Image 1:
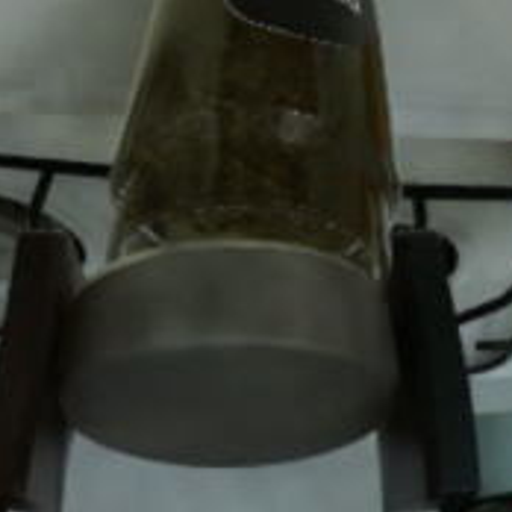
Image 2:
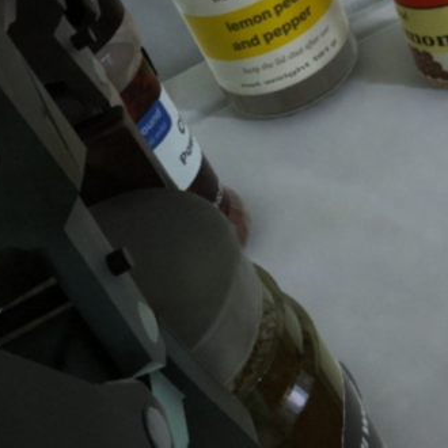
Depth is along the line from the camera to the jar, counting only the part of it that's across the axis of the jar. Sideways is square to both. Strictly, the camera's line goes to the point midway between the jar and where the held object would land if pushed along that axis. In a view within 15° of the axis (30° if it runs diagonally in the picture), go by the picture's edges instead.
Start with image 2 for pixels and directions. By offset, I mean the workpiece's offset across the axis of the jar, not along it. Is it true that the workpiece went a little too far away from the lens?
Yes
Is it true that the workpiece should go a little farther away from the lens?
No
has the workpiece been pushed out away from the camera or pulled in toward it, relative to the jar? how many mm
pushed out away from the camera, 3.9 mm
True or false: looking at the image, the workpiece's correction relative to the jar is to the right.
True
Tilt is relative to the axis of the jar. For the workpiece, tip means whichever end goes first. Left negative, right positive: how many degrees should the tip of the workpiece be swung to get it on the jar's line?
3°
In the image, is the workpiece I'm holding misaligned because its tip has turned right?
No
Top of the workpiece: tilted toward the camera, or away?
Toward
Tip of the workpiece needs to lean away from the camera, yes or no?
No
